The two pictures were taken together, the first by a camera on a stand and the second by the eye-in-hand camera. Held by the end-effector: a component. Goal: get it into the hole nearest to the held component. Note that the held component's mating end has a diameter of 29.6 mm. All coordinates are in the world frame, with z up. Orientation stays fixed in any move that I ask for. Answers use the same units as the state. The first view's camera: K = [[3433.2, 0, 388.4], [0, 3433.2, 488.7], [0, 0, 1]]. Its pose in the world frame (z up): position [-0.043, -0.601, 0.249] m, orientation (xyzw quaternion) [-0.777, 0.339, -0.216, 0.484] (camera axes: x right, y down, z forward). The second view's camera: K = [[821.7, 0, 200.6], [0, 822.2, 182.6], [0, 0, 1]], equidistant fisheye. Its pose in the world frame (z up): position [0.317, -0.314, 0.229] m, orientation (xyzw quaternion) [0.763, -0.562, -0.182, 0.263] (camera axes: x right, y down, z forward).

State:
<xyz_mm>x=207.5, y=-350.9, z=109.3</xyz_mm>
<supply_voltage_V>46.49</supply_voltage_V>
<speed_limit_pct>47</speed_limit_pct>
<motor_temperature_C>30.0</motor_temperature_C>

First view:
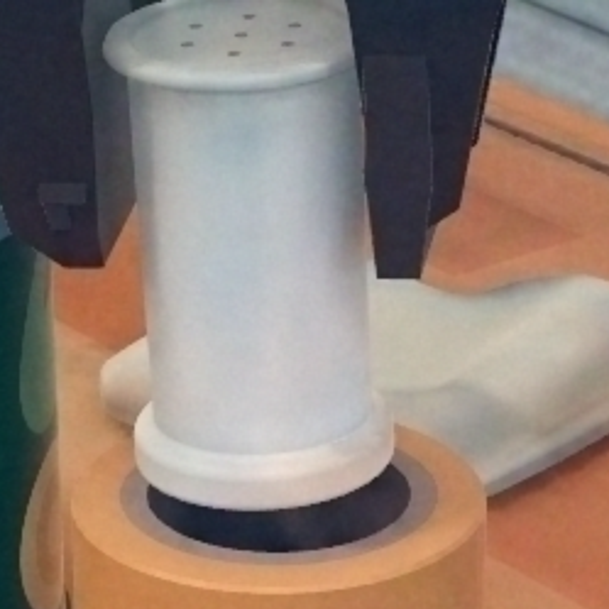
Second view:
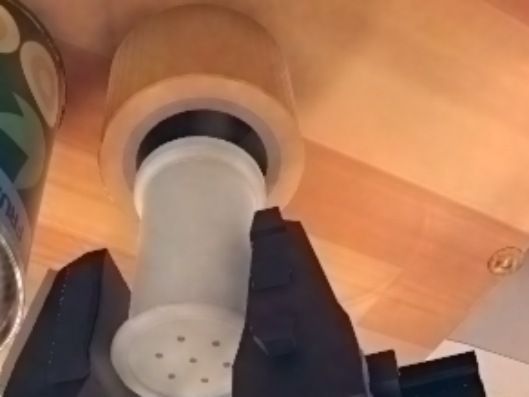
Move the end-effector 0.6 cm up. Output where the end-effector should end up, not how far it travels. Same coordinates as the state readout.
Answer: x=207.5, y=-350.9, z=115.3
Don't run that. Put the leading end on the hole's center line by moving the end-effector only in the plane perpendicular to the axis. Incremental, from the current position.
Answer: x=2.4, y=0.2, z=0.0
